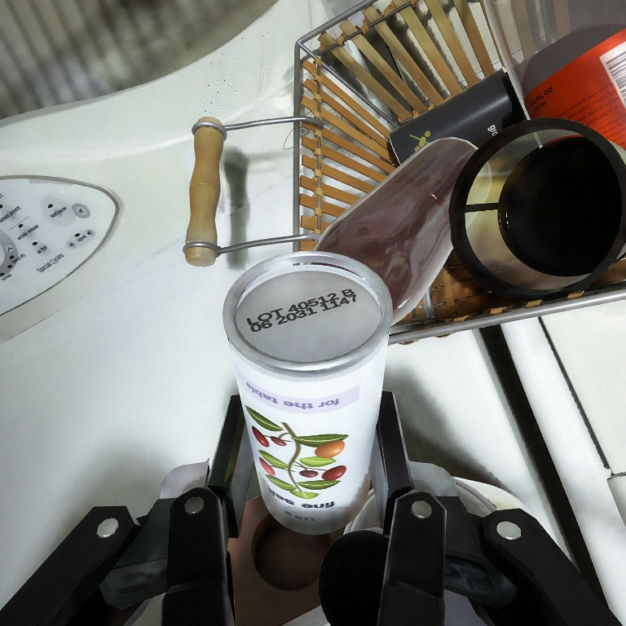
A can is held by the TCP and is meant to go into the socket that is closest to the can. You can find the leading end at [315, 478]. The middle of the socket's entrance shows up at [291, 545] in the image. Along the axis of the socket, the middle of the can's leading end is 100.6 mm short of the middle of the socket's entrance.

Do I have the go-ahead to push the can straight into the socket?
No. Move the can 12.0 mm left and 13.8 mm away from the camera. Then slide it straight in.
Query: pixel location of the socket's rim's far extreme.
[289, 505]
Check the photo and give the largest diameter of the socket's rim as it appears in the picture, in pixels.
85
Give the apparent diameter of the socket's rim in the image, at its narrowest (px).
80
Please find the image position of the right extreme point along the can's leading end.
[369, 474]
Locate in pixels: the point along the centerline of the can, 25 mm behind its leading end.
[313, 443]
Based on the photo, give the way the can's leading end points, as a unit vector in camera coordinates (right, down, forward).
[0.02, 0.71, 0.70]
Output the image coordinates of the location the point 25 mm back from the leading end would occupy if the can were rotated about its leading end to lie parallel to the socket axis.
[314, 443]
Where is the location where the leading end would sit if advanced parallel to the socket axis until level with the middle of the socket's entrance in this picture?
[316, 571]
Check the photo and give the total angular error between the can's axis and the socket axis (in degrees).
1
